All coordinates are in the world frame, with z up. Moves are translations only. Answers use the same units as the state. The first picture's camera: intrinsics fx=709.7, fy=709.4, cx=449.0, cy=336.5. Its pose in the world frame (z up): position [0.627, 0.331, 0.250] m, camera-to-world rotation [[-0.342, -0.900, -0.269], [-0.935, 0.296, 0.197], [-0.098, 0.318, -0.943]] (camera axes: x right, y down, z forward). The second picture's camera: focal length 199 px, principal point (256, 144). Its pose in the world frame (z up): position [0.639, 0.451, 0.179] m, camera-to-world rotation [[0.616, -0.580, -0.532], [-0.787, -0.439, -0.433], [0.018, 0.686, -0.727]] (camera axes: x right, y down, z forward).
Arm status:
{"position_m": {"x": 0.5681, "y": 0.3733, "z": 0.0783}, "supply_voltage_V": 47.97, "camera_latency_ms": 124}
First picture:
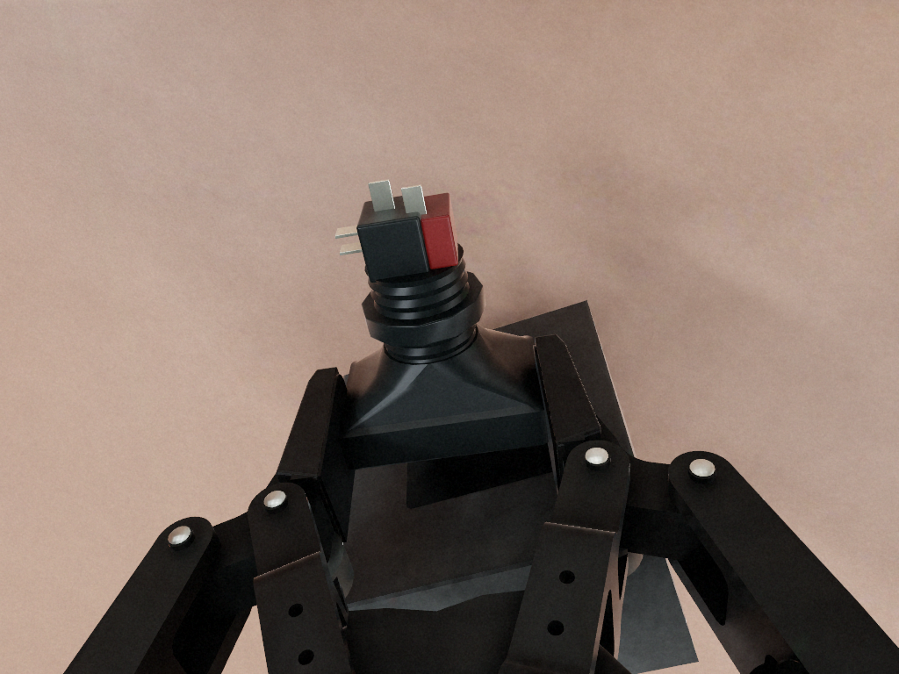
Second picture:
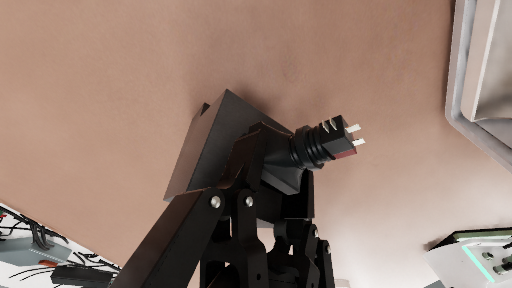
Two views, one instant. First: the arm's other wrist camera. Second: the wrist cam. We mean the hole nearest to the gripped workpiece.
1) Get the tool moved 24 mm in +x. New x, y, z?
{"x": 0.5921, "y": 0.3733, "z": 0.0783}
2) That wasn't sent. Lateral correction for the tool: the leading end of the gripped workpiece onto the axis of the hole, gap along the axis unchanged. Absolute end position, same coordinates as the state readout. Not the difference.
{"x": 0.5701, "y": 0.3664, "z": 0.0730}
